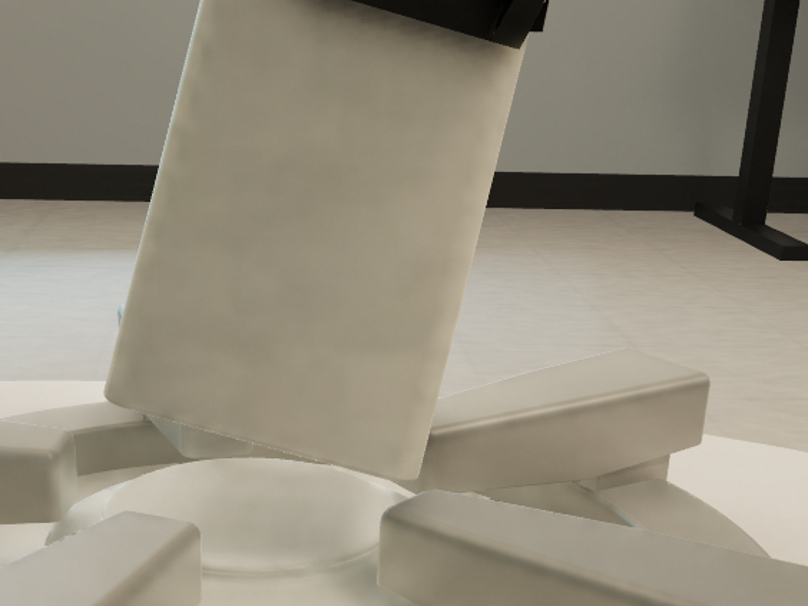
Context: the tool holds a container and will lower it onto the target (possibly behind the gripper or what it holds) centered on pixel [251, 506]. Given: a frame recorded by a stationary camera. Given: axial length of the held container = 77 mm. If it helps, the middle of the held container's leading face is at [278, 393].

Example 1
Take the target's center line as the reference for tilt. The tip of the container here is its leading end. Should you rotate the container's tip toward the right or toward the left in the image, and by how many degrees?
Toward the right, 12°
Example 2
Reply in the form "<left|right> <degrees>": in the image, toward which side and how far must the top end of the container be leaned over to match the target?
left 12
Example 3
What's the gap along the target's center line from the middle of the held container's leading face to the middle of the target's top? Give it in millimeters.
14.6 mm
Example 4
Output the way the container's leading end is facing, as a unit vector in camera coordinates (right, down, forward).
[-0.23, 0.88, 0.42]
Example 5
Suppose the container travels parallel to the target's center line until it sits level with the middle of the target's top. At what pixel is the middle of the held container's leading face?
[276, 509]
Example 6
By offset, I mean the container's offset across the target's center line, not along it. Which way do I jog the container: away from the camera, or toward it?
away
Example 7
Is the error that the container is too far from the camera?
No
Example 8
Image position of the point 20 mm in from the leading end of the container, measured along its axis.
[319, 228]
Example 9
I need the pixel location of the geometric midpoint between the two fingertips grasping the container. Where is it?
[386, 2]
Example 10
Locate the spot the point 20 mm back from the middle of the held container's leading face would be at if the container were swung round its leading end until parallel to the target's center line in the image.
[281, 221]
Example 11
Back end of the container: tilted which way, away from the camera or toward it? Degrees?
Toward the camera, 4°
